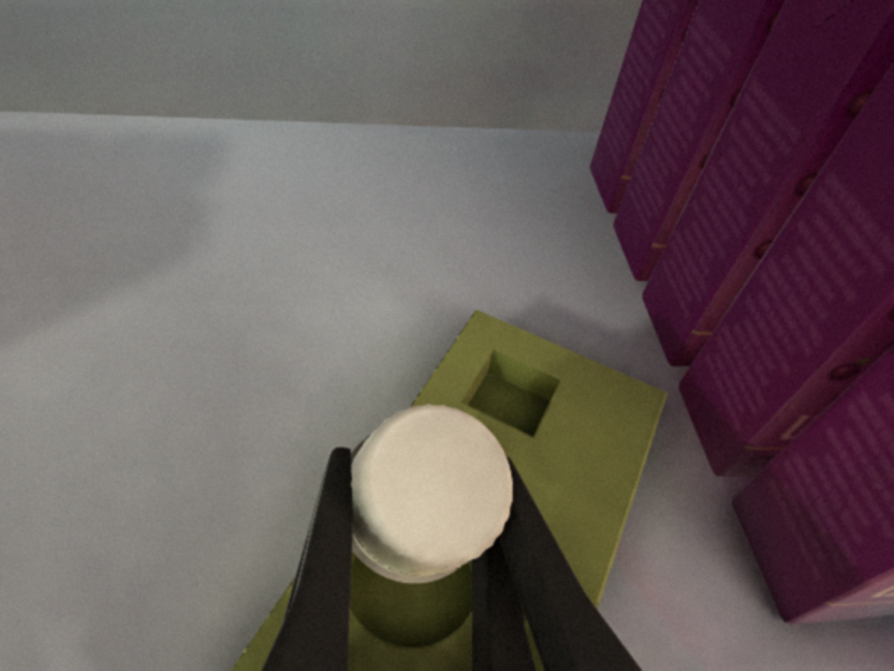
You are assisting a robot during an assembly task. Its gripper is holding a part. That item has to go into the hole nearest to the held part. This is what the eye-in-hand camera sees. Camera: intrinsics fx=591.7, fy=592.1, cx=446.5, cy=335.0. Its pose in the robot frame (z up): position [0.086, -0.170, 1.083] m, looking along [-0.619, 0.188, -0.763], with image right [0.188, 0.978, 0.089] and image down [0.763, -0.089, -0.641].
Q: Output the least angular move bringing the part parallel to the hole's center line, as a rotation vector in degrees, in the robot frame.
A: [10, -15, 0]
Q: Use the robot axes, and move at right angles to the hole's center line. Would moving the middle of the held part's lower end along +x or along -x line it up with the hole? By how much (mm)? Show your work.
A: Move right ≈ 1.8 mm, along [0.27, 0.96, 0.00]
Move to the far side ≈ -4.6 mm, along [-0.96, 0.27, 0.00]
x: 1.8 × 0.27 + -4.6 × -0.96 = 4.9 mm
Answer: +x, 4.9 mm
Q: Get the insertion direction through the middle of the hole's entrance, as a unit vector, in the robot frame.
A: [0.00, 0.00, -1.00]
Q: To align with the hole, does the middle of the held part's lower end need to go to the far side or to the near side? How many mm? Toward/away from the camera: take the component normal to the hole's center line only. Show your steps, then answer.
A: Leading end at (413, 499), hole at (412, 571)
Gap along the axis ≈ 30.6 mm
Pushed straight in, it lands at (407, 552)
Its miss has a component of 18.8 px to the far side
Scale that way ≈ 4.08 px/mm
Offset = 18.8 / 4.08 = 4.6 mm
Answer: near side, 4.6 mm
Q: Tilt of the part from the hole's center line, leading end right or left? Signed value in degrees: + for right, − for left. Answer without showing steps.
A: -13
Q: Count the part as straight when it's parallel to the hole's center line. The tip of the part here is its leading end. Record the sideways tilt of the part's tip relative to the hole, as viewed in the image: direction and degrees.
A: Left, 13°
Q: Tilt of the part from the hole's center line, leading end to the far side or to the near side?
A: far side
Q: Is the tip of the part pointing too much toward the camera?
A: No
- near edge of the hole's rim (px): (404, 647)
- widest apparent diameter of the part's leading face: 159 px
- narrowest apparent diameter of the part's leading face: 150 px
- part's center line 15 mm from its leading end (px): (433, 485)
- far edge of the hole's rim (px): (420, 507)
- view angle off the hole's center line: 18°
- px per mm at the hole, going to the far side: 4.2
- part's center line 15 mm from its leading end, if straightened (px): (416, 466)
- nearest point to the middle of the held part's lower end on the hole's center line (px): (419, 521)
